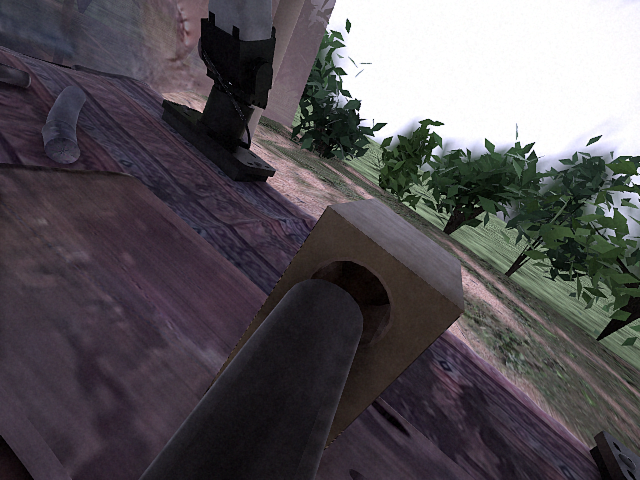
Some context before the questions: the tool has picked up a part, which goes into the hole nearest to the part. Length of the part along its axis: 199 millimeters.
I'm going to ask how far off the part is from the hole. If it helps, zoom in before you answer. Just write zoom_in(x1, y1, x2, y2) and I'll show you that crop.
zoom_in(150, 100, 530, 480)
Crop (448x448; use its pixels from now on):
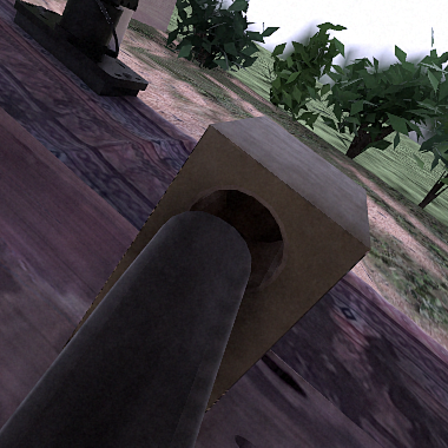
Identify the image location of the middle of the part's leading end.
[202, 254]
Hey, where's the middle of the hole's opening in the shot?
[231, 240]
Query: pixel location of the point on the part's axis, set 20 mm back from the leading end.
[169, 317]
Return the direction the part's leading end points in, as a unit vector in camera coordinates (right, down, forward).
[0.31, -0.37, 0.88]
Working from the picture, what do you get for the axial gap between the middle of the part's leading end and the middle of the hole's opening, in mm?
5.2
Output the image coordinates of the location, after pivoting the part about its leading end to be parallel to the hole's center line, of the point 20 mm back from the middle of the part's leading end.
[160, 296]
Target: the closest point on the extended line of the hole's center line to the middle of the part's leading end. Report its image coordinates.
[223, 248]
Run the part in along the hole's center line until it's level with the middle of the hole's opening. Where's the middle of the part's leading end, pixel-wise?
[210, 246]
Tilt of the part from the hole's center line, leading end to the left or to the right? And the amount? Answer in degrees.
4° left
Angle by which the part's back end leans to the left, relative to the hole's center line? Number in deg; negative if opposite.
-4
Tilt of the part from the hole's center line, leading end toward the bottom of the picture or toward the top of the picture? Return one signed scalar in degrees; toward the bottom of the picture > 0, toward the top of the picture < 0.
-12
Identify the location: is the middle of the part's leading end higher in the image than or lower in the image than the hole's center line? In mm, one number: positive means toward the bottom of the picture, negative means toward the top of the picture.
+2.5
